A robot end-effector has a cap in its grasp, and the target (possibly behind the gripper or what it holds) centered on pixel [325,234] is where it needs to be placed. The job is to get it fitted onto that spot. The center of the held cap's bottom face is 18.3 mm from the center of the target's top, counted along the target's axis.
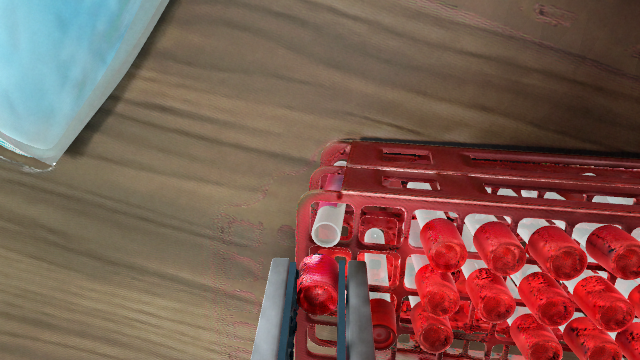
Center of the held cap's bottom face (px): (319, 270)
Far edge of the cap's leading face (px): (315, 286)
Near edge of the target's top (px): (329, 221)
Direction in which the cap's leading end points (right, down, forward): [0.04, -0.40, 0.92]
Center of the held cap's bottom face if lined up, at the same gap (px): (319, 259)
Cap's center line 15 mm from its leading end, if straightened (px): (313, 295)
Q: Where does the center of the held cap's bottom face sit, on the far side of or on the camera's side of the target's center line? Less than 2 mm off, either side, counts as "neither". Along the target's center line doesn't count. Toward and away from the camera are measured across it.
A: Far side
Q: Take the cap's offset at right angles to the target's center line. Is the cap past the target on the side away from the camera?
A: Yes
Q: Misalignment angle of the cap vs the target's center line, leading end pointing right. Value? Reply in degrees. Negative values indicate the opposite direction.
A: -5.6
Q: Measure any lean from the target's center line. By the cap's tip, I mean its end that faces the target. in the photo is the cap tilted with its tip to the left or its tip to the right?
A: left
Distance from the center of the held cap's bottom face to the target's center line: 4.3 mm
